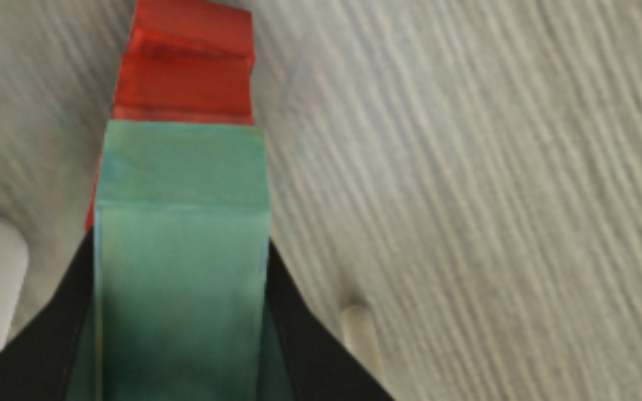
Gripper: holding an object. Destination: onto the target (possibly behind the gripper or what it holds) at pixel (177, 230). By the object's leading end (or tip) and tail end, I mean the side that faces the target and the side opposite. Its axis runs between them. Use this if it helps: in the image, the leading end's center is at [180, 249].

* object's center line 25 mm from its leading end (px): [177, 332]
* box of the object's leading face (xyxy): [107, 117, 264, 366]
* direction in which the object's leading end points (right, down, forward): [0.09, -0.47, 0.88]
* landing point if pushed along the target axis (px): [182, 208]
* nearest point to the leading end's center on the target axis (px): [174, 272]

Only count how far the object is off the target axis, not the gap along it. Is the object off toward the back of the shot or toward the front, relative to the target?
Toward the front

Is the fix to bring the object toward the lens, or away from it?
Away from the lens, 5.8 mm.

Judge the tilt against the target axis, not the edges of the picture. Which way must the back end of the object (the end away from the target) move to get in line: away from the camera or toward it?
Toward it

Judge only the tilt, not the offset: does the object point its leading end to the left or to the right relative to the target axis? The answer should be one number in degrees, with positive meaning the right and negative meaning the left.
-0.5

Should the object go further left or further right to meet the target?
left

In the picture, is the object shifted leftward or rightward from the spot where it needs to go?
It's shifted rightward.
